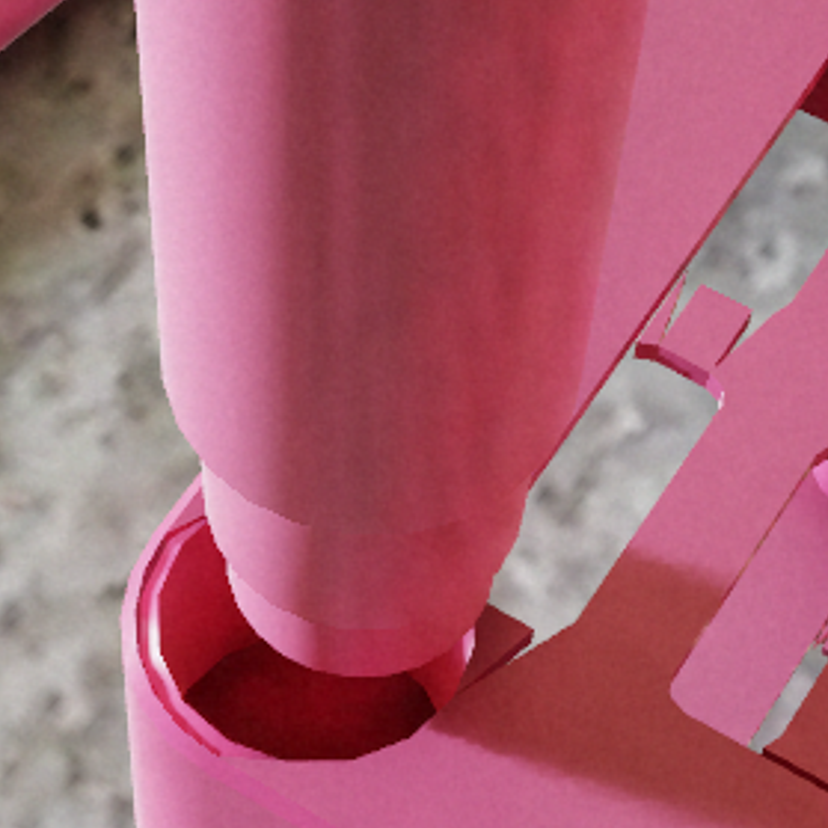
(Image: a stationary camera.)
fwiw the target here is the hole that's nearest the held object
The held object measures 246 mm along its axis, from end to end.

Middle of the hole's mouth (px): (315, 620)
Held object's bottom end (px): (361, 557)
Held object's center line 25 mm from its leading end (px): (372, 348)
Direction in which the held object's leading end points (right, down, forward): [0.01, 0.44, 0.90]
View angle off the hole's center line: 29°
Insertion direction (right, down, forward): [0.00, 0.45, 0.89]
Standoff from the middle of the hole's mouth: 3.0 mm
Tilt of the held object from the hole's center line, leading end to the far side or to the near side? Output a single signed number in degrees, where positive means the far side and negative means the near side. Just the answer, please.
1
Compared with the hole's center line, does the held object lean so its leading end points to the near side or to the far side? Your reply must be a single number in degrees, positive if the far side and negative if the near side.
1
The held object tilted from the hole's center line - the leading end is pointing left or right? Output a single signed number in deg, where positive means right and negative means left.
1
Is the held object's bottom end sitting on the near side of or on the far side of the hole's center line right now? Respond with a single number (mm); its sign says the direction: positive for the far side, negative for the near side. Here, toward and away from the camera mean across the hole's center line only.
3.4
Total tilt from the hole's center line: 1°
